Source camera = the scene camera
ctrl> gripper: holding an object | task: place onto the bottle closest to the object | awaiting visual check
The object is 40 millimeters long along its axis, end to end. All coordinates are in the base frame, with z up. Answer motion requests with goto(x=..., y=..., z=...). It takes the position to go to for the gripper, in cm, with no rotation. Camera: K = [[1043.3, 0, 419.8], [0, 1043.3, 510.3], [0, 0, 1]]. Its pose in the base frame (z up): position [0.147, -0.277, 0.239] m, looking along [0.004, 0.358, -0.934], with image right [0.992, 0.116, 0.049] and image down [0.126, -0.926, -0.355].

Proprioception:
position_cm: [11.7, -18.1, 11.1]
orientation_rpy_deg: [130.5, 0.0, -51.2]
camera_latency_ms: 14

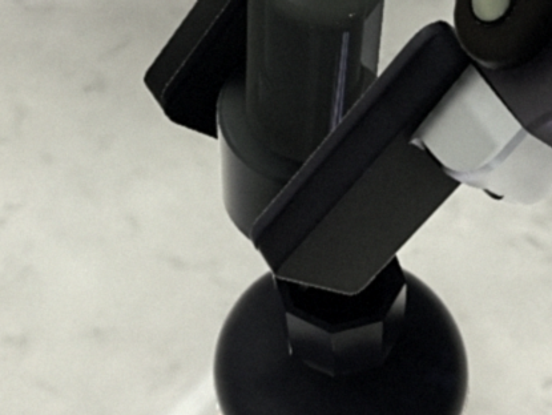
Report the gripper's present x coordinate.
11.7

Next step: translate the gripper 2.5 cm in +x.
goto(x=14.2, y=-18.1, z=11.1)

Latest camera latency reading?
14 ms
